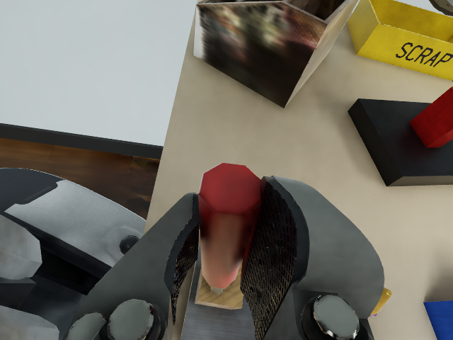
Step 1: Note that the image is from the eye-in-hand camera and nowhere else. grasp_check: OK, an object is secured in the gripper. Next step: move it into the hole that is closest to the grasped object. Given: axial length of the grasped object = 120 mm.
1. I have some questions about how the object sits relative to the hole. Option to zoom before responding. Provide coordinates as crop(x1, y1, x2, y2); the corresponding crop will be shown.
crop(180, 240, 280, 340)
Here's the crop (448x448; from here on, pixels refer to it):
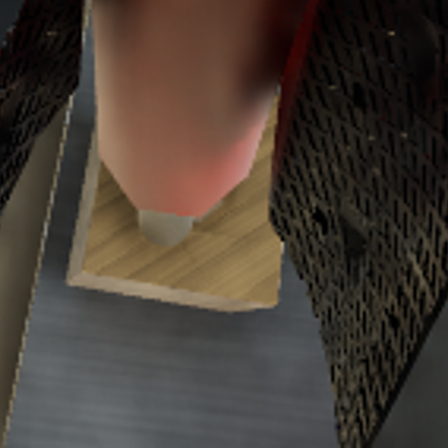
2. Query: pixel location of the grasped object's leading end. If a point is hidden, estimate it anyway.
(165, 216)
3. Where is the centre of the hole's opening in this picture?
(194, 179)
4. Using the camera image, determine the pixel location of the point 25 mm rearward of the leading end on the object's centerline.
(172, 169)
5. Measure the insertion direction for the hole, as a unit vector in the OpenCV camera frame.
[-0.18, 0.52, 0.84]
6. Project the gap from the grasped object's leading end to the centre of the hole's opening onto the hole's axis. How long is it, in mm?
Unclear from nearly end-on: probably 0 to 11 mm. A look from the side would settle it.
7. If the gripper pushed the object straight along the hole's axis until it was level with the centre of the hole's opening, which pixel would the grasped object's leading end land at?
(163, 217)
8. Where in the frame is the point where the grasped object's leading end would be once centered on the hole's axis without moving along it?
(196, 178)
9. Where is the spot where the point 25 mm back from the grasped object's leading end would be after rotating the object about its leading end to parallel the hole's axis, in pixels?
(193, 196)
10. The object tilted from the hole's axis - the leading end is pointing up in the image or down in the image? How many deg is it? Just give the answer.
down, 7°
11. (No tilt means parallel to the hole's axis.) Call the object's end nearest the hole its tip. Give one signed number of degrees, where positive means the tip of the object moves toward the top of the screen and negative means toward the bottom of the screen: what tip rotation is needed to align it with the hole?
7
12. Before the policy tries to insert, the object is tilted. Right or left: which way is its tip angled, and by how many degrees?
Right, 7 degrees
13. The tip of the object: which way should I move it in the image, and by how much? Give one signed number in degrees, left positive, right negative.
7°
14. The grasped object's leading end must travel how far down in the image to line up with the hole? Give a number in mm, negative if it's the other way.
-5.3
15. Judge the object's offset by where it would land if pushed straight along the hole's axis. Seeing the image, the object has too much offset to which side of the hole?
The left
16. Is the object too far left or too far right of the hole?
left
